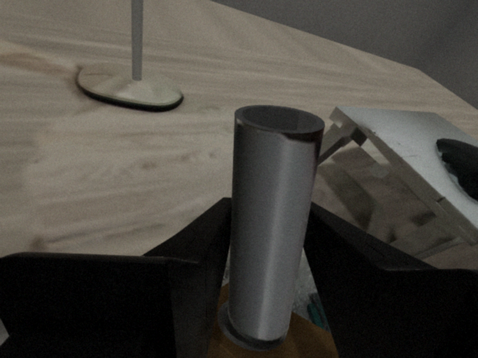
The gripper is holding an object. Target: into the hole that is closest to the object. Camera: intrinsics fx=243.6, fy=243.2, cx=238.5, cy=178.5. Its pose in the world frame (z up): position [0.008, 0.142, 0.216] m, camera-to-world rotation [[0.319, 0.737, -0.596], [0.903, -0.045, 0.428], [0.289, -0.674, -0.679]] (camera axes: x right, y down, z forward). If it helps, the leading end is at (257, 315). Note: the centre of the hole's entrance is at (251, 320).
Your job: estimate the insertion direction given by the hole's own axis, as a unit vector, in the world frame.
[0.59, 0.00, -0.81]
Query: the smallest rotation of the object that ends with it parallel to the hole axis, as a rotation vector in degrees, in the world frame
[-4, -11, -3]
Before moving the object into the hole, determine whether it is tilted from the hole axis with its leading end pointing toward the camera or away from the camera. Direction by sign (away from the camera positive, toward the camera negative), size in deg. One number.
12
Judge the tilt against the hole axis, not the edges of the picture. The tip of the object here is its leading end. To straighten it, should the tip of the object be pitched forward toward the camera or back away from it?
The tip should be pitched forward toward the camera.
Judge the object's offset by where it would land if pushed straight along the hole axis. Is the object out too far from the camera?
No
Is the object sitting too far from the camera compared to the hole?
No
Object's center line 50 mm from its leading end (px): (265, 236)
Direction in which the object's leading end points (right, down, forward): [-0.04, 0.92, 0.39]
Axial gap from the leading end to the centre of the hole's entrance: 7.7 mm
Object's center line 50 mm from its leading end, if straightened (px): (263, 225)
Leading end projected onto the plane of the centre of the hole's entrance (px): (256, 328)
